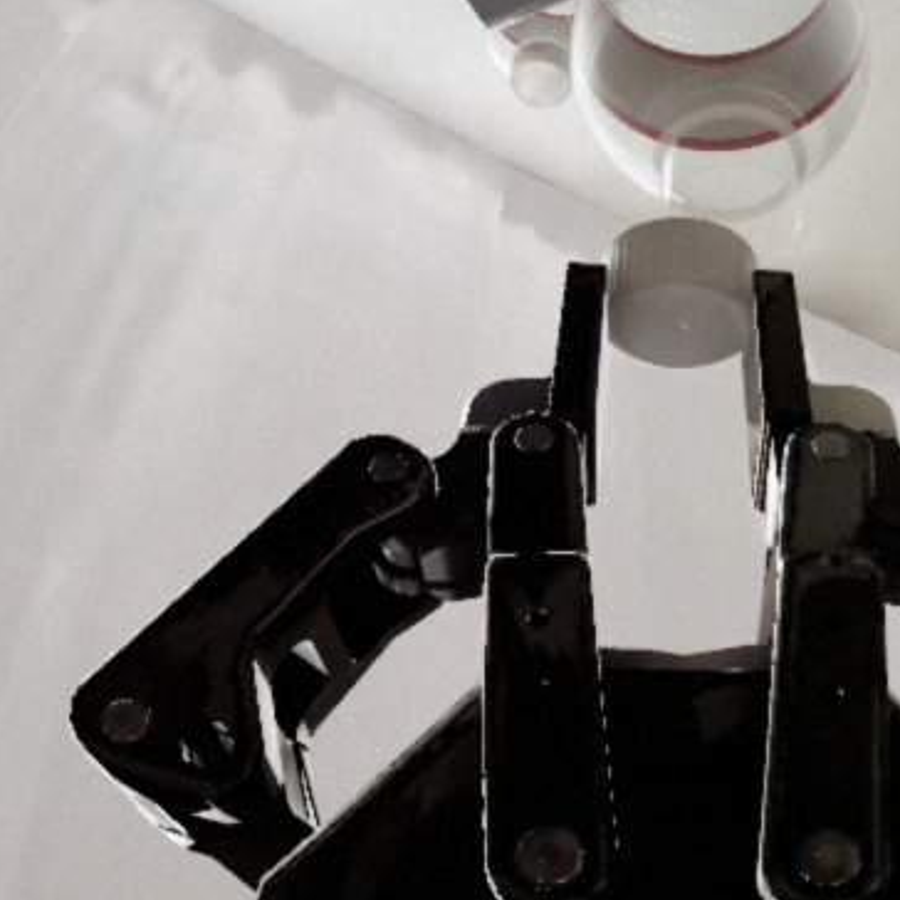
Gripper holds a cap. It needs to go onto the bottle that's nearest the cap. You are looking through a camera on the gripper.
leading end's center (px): [679, 270]
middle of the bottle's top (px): [730, 169]
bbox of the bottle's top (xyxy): [652, 108, 807, 224]
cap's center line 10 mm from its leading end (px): [679, 315]
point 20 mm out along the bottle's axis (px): [736, 248]
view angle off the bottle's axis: 42°
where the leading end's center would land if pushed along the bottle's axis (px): [678, 204]

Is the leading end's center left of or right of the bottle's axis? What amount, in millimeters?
10.0 mm left

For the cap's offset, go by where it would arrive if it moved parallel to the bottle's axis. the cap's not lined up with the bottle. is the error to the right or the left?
to the left

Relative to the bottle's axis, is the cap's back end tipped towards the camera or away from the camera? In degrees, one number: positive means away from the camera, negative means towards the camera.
2

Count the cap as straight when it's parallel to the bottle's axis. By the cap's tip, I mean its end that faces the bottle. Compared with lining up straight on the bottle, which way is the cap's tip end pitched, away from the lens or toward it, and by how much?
Toward the lens, 2°

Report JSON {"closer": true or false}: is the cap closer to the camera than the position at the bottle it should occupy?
{"closer": false}

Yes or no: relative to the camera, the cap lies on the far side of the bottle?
Yes
